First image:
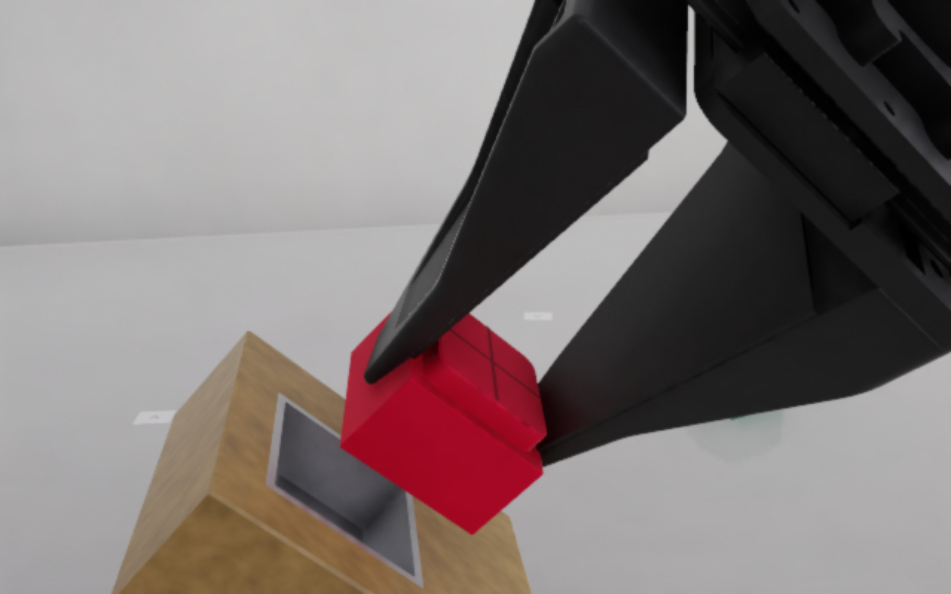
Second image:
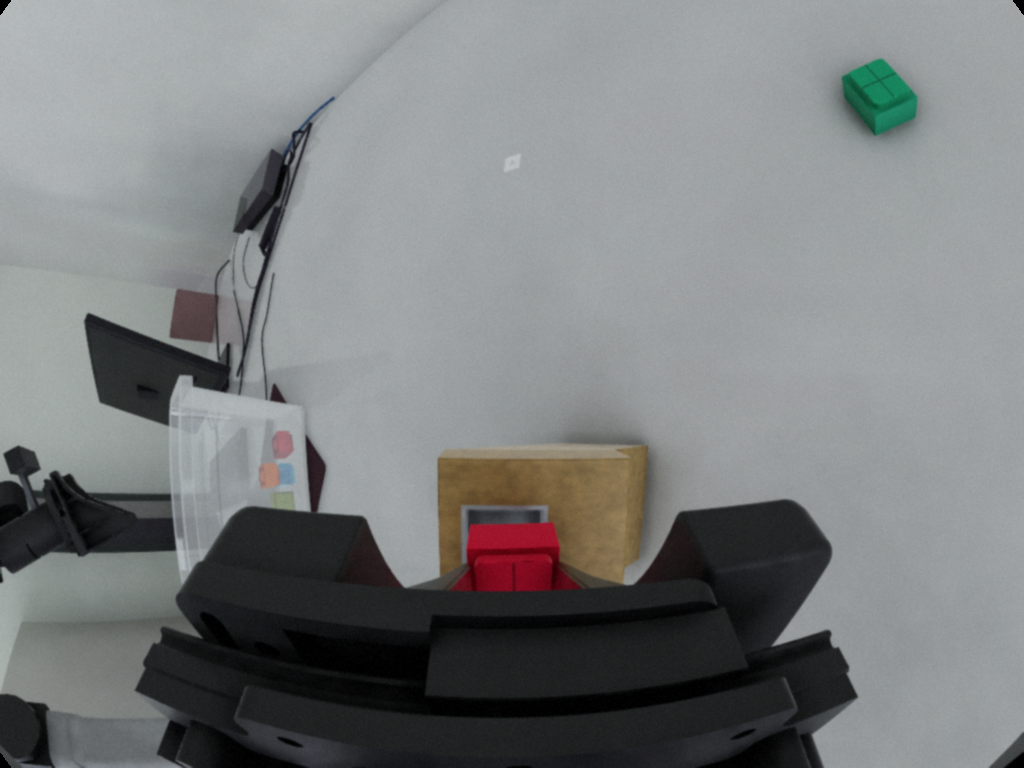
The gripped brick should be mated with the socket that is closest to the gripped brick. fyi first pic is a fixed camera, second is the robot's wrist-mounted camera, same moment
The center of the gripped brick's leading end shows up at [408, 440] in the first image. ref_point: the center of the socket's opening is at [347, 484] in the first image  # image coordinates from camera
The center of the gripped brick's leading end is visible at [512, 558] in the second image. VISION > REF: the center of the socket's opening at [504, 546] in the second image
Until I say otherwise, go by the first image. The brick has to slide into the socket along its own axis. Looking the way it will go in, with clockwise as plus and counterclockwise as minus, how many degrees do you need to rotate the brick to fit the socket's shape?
+1.9°
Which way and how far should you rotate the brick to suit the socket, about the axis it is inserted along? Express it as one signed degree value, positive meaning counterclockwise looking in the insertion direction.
-1.9°
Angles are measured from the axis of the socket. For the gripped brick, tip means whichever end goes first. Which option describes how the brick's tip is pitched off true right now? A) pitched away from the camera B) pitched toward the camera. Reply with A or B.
A
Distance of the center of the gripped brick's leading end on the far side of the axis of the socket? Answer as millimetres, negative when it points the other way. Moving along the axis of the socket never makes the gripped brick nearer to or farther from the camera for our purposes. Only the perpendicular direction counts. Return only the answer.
+1.3
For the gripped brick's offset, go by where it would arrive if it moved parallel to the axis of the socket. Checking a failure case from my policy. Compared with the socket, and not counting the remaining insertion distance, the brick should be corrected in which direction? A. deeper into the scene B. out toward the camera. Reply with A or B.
B
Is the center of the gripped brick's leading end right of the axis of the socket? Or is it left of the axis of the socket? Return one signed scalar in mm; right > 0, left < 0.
+2.9
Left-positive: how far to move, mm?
2.9 mm
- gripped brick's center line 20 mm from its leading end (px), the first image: [478, 375]
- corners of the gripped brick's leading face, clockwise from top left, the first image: [350, 352], [465, 434], [472, 536], [338, 447]
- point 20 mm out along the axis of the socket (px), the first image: [413, 413]
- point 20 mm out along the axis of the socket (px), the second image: [504, 563]
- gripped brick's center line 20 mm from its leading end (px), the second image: [514, 587]
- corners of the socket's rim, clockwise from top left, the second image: [465, 509], [543, 509], [541, 579], [466, 579]
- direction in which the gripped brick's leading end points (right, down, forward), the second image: [-0.02, -0.14, 0.99]
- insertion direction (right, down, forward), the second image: [-0.03, 0.01, 1.00]
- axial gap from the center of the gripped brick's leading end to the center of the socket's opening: 15.1 mm
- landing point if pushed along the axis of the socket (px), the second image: [511, 545]
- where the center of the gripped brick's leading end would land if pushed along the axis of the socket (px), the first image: [359, 493]
